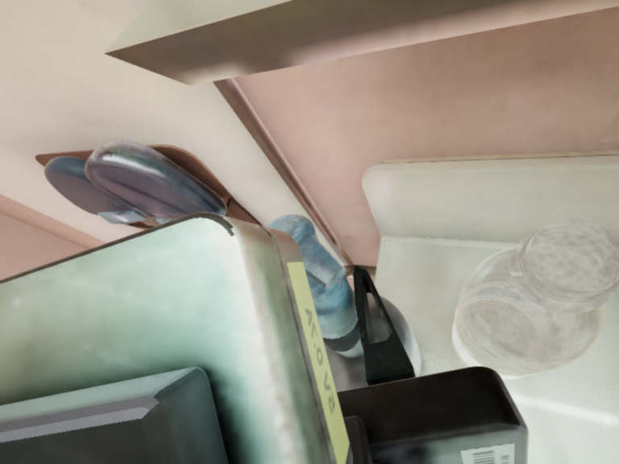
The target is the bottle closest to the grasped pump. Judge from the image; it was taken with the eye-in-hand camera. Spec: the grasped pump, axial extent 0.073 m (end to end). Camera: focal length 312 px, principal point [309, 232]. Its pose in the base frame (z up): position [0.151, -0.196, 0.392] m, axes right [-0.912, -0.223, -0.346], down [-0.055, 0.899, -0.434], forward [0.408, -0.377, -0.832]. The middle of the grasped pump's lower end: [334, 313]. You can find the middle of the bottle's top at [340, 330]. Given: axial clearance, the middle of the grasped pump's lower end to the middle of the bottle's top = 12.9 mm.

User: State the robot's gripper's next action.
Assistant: Tilt the grasped pump's tail end 14.0° toward the bottom of the picture, pivoting on its leading end. Shift the grasped pump 7.0 mm toward the bottom of the picture. Then push it straight on.

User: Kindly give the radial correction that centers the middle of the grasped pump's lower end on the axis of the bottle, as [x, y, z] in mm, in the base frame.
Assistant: [-1.7, 6.8, 0.0]

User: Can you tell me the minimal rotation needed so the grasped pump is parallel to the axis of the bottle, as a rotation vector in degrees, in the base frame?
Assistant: [-14, -4, 0]

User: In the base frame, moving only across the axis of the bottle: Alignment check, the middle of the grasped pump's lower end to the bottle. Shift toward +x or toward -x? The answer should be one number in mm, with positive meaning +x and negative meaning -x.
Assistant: -1.7

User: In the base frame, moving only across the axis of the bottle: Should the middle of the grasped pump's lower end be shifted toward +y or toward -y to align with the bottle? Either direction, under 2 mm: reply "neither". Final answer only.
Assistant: +y
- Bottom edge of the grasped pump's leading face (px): [333, 339]
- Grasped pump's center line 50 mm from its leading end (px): [302, 262]
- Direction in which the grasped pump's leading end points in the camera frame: [0.34, 0.64, 0.69]
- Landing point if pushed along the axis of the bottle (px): [340, 318]
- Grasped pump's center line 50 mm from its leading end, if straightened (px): [300, 287]
